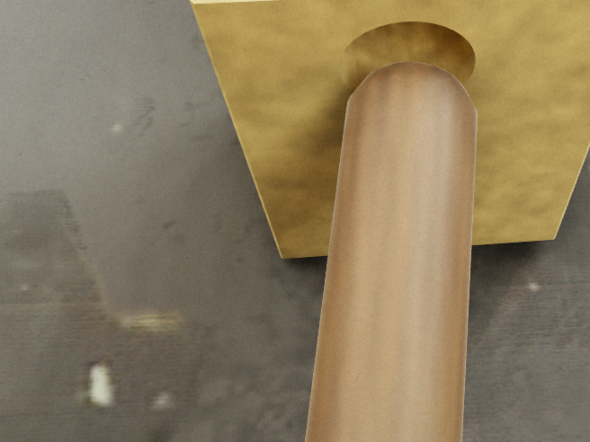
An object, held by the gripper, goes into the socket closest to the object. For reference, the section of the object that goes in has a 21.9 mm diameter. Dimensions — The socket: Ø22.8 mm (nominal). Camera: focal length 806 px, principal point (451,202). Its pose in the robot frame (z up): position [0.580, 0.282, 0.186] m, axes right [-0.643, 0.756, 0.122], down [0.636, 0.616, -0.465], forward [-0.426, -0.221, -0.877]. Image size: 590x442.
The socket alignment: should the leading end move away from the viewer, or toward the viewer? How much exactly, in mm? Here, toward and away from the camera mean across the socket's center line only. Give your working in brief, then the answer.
Leading end at (414,90), socket at (407,66)
Gap along the axis ≈ 2.1 mm
Pushed straight in, it lands at (413,81)
Its miss has a component of 14.8 px away from the viewer
Scale that way ≈ 3.54 px/mm
Offset = 14.8 / 3.54 = 4.2 mm
Answer: toward, 4.2 mm
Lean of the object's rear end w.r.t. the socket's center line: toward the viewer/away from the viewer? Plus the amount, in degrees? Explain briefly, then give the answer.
If it were straight, the object would be seen about 55° from end-on
It's seen about 54° from end-on
Its rear end leans 55 - 54 = 1° toward the viewer, so its leading end points away from the viewer
Answer: toward, 1°
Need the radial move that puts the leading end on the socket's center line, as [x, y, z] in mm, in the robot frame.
[0.9, -0.9, 4.0]
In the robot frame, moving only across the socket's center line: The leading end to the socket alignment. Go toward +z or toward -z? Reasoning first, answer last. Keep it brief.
Move to the right ≈ -0.8 mm, along [-0.71, 0.69, 0.13]
Move away from the viewer ≈ -4.2 mm, along [-0.10, 0.09, -0.99]
z: -0.8 × 0.13 + -4.2 × -0.99 = 4.1 mm
Answer: +z
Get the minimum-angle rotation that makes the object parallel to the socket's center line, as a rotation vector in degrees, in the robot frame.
[0, 0, 9]
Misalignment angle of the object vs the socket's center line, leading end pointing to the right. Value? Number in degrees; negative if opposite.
8
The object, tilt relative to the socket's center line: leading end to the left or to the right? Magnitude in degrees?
right, 8°
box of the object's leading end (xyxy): [360, 56, 467, 121]
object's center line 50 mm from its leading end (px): (388,378)
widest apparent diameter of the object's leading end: 108 px
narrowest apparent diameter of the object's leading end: 64 px
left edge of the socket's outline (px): (339,72)
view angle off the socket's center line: 53°
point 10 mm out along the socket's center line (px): (412,116)
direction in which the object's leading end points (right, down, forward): [0.05, -0.88, 0.48]
